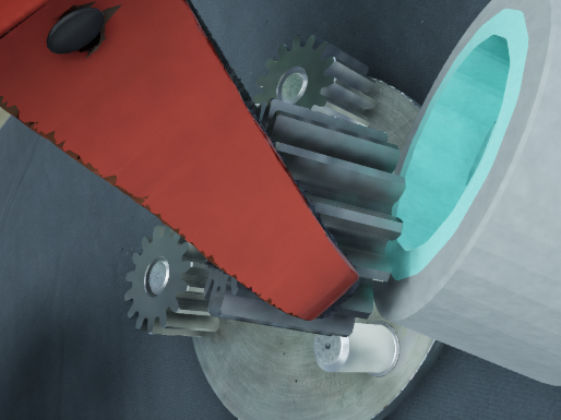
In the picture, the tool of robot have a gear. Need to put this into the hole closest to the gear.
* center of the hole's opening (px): x=447, y=140
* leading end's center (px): x=355, y=230
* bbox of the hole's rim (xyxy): [396, 34, 510, 251]
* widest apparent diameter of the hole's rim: 234 px
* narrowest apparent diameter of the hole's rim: 65 px
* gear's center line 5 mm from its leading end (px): x=333, y=225
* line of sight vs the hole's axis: 74.4 degrees
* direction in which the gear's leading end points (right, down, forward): [0.89, 0.28, 0.35]
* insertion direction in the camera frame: [0.90, 0.41, 0.13]
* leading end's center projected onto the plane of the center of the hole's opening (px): x=397, y=248
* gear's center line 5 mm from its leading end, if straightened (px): x=333, y=221
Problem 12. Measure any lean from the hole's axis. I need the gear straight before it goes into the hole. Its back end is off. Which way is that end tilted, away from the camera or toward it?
Toward the camera.
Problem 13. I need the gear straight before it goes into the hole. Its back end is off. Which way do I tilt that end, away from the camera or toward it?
Away from the camera.
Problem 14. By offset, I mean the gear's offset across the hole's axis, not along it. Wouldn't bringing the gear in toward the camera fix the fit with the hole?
Yes
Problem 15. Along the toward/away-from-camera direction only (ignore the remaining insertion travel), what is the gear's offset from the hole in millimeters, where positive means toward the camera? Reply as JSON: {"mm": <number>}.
{"mm": -2.8}
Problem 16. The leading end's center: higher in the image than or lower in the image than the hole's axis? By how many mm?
lower, 24.7 mm
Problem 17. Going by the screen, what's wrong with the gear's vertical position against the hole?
It's low
